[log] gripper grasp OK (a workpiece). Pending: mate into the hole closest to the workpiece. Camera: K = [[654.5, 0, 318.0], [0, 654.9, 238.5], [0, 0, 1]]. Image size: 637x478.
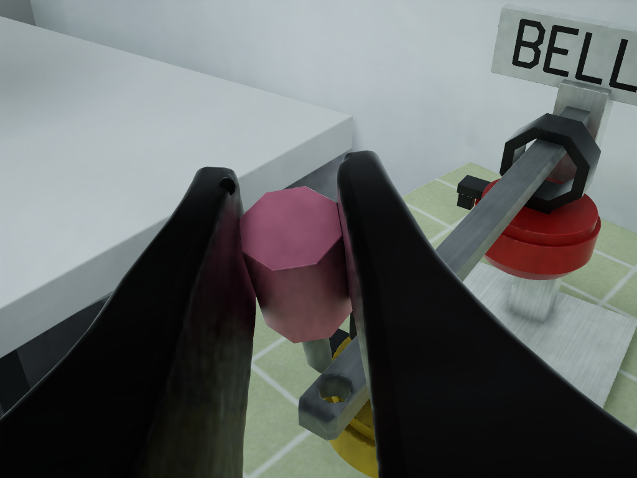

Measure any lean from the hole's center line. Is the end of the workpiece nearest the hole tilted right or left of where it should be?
right
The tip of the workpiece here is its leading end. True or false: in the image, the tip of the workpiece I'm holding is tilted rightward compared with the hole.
True
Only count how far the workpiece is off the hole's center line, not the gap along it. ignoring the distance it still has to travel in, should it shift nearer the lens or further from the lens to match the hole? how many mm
nearer the lens, 3.1 mm
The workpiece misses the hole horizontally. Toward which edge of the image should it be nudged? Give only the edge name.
right
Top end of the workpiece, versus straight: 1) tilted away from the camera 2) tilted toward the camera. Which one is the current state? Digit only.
2
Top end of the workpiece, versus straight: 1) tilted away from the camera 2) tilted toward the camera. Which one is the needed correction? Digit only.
1
